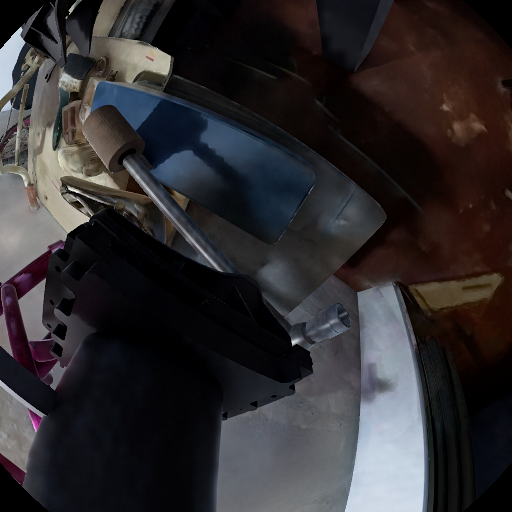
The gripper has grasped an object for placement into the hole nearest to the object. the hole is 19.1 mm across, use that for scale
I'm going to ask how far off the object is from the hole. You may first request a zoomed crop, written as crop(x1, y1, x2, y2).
crop(90, 120, 190, 220)
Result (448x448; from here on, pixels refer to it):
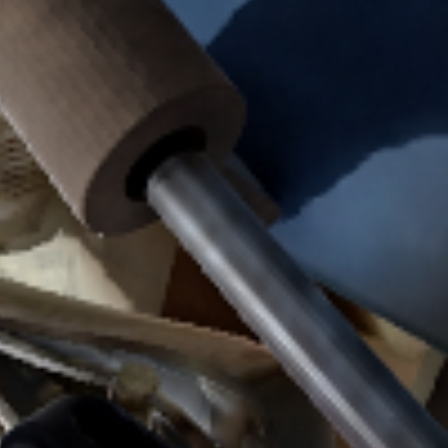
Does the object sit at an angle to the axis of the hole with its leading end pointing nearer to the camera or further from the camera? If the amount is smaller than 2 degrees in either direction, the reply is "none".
further
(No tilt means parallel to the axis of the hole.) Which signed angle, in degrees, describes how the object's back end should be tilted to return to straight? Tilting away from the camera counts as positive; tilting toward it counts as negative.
+9°
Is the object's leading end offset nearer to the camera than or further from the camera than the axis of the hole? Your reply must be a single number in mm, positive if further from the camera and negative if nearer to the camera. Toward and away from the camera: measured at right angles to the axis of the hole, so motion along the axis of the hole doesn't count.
2.8
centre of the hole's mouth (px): [165, 163]
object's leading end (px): [173, 175]
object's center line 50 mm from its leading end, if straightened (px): [323, 360]
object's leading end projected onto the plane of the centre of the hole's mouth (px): [169, 169]
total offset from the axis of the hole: 2.8 mm
